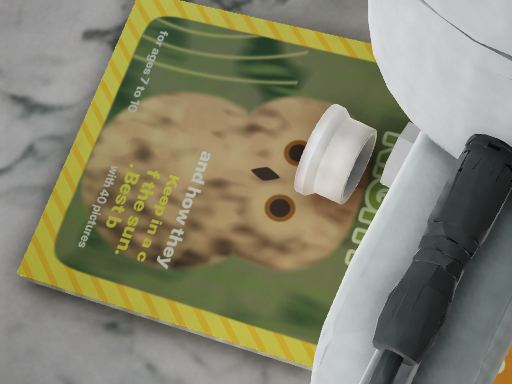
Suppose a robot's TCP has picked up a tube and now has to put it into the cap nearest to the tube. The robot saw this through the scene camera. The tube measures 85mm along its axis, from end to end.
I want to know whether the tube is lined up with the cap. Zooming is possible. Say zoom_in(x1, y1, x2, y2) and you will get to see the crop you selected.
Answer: zoom_in(280, 10, 510, 240)
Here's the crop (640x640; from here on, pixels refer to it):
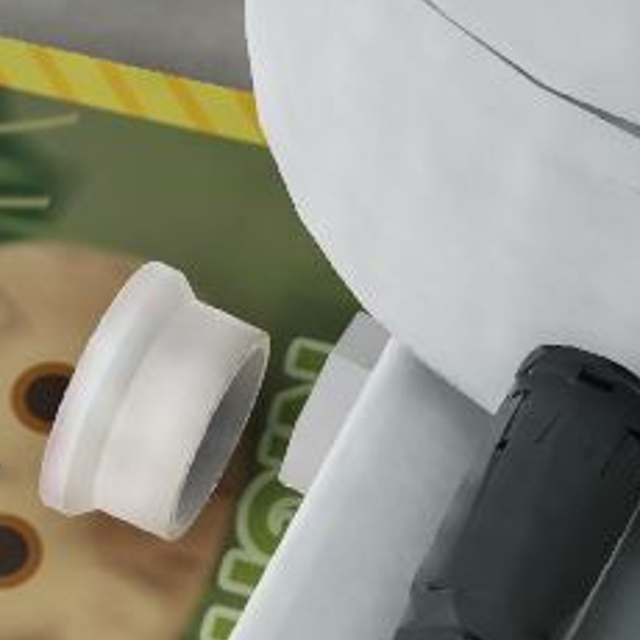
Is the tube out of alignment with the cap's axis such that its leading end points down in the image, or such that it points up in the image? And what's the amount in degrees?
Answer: 0°
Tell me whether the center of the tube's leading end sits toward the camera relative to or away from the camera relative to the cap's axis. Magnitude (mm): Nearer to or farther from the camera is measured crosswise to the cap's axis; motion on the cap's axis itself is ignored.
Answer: 9.9 mm toward
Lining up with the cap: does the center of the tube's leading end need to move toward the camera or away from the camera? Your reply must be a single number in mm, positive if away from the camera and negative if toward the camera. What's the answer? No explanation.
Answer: 9.9
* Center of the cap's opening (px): [220, 438]
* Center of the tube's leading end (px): [321, 399]
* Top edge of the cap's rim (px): [263, 345]
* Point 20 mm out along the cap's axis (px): [365, 504]
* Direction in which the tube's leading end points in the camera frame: [-0.87, -0.42, 0.25]
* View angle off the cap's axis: 81°
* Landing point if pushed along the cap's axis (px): [240, 363]
